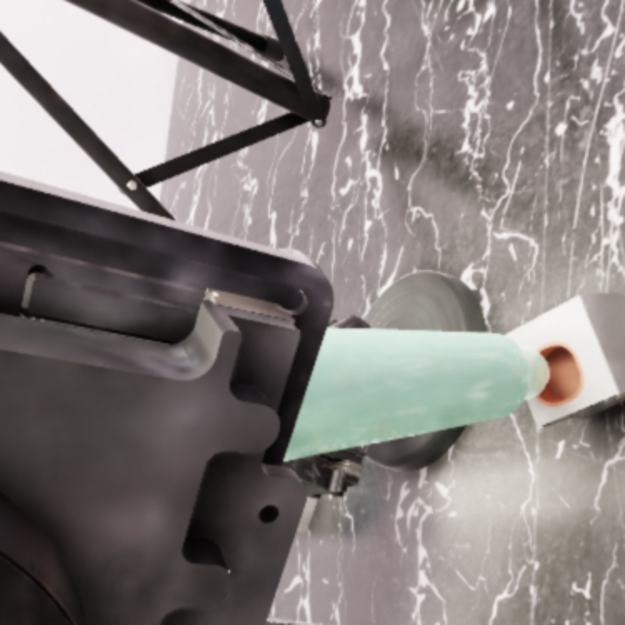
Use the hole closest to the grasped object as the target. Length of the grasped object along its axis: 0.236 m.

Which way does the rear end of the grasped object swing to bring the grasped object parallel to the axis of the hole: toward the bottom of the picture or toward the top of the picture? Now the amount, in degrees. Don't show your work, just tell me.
3° down
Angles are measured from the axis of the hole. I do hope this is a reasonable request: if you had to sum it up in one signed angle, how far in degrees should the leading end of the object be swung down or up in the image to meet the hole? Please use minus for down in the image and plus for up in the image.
+3°
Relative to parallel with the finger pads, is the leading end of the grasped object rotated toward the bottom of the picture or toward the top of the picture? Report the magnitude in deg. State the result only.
1° up
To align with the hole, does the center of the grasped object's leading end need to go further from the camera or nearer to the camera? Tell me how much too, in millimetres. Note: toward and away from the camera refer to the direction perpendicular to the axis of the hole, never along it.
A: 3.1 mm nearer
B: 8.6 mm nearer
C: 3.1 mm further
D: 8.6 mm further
B
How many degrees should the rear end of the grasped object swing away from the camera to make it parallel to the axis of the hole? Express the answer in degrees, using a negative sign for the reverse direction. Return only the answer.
7
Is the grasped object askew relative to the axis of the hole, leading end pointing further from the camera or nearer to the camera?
Further
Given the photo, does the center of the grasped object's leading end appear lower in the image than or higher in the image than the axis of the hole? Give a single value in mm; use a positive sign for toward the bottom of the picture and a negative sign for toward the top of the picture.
-2.4
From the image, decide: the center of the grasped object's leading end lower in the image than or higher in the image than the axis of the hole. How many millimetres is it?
2.4 mm higher
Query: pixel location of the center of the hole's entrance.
(554,374)
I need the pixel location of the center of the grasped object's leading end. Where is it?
(532,372)
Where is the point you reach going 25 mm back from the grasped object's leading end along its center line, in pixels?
(504,375)
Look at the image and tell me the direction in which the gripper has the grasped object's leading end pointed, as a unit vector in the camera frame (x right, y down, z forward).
[0.55, -0.10, 0.83]
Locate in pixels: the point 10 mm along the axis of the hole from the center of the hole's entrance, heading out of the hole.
(542,376)
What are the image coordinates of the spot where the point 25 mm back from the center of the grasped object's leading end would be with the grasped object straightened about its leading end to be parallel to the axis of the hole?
(498,379)
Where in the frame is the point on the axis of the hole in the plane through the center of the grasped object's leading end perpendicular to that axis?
(551,375)
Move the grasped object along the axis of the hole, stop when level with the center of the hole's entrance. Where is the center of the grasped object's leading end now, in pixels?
(535,372)
